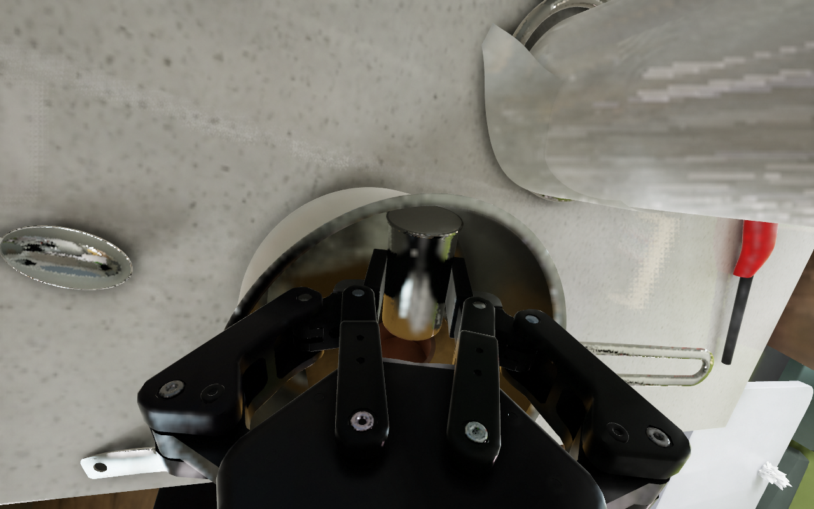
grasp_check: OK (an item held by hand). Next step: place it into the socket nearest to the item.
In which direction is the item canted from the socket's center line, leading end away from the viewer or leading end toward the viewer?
toward
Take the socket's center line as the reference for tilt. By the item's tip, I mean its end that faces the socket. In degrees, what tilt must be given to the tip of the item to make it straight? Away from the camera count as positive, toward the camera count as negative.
+12°
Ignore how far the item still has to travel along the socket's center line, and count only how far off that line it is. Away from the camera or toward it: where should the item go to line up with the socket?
Toward it
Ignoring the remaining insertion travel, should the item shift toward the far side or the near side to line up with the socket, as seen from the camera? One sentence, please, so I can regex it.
It should shift toward the near side.
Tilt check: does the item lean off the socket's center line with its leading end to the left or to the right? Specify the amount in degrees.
0 degrees
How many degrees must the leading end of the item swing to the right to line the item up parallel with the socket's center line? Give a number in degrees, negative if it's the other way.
0
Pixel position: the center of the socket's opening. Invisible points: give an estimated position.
(400, 342)
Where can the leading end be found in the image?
(411, 320)
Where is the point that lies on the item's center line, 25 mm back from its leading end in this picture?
(416, 282)
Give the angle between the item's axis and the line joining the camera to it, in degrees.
50
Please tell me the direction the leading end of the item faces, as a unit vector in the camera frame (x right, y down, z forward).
[-0.09, 0.87, 0.49]
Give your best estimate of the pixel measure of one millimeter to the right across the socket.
1.9
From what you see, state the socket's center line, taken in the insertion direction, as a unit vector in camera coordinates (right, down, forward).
[-0.07, 0.75, 0.66]
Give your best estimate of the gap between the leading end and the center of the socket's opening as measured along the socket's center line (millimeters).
8.9
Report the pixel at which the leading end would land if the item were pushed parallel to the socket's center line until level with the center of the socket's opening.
(410, 330)
